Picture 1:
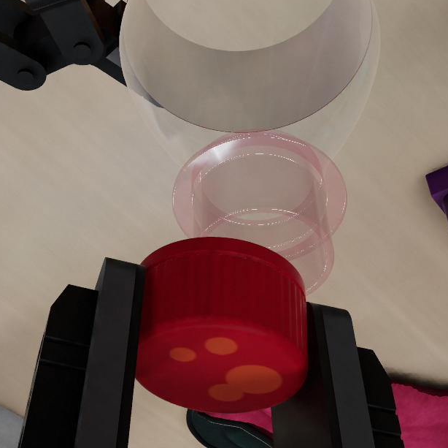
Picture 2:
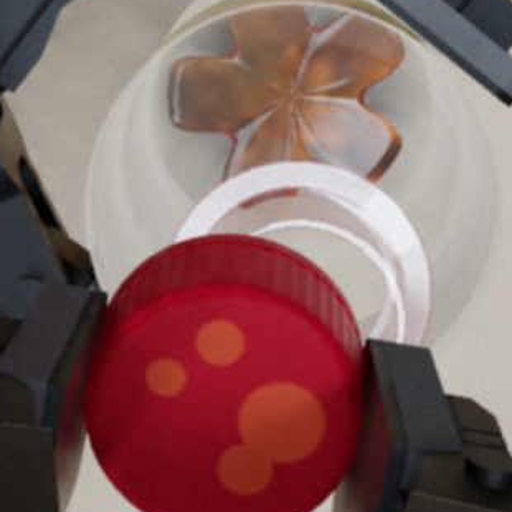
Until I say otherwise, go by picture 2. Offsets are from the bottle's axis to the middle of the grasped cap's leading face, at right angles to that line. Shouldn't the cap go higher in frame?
Yes

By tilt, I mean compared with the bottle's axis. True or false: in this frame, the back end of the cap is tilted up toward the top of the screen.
False

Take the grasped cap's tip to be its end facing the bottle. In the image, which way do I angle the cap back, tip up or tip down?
Tip down

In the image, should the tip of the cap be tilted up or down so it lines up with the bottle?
down

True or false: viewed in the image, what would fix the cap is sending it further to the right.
True

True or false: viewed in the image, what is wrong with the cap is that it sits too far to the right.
False
